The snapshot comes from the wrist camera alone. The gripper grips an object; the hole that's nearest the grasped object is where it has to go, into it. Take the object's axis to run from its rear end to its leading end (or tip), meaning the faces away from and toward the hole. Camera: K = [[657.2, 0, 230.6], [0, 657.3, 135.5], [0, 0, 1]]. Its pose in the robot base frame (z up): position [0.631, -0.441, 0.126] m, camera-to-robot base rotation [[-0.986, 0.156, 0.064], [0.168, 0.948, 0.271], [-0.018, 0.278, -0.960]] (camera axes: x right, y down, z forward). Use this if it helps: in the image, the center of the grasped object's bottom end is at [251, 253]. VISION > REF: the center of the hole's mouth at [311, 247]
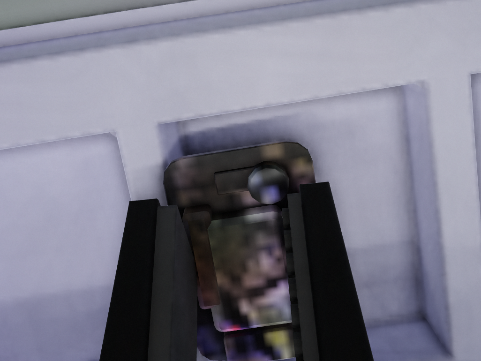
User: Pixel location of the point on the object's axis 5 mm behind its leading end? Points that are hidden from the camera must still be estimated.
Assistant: [252, 264]
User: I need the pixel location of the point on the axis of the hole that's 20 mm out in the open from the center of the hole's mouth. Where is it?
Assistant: [324, 304]
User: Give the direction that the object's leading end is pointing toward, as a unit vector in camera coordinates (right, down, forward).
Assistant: [0.03, -0.23, 0.97]
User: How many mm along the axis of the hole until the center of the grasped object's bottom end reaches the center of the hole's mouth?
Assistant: 2 mm
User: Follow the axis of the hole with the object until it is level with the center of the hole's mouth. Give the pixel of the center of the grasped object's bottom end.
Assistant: [251, 247]
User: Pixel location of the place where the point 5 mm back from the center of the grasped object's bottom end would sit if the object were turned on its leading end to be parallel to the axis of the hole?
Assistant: [252, 266]
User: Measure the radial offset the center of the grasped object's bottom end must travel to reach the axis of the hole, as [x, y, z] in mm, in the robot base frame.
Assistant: [-10.8, 1.7, 0.0]
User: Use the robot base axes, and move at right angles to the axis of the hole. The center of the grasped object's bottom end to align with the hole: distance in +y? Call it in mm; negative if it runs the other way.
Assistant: 2
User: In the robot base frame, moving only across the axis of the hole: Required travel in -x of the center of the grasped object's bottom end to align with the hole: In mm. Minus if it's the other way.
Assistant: 11
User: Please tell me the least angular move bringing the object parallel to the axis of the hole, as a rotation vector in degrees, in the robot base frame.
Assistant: [-3, 0, 0]
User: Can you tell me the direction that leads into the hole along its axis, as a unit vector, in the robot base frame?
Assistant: [0.00, 0.00, -1.00]
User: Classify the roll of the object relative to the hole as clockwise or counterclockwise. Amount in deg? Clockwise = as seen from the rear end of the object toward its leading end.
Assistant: 0°
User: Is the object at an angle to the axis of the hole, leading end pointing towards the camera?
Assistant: No
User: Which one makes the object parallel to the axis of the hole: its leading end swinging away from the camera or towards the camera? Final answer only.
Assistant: Towards
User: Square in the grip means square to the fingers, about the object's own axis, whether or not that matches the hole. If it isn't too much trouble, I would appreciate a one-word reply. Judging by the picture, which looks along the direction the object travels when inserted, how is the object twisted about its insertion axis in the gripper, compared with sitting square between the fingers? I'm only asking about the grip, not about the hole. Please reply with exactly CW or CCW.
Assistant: CCW
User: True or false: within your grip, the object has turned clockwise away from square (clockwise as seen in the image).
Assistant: False
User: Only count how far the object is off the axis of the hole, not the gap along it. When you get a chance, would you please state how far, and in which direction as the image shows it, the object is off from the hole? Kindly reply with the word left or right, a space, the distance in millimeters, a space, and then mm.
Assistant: left 11 mm
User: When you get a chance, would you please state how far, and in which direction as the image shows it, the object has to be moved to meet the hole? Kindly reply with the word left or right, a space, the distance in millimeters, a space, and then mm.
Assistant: right 11 mm
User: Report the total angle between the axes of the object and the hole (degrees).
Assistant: 3
